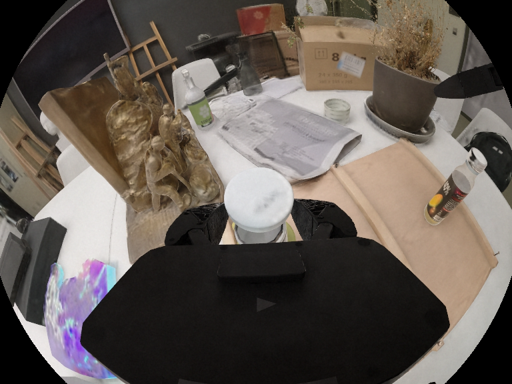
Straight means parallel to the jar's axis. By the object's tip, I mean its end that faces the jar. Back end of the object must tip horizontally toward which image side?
Left

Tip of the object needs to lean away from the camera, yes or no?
No

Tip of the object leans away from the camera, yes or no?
Yes

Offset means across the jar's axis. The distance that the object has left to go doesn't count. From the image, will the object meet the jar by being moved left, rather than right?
Yes
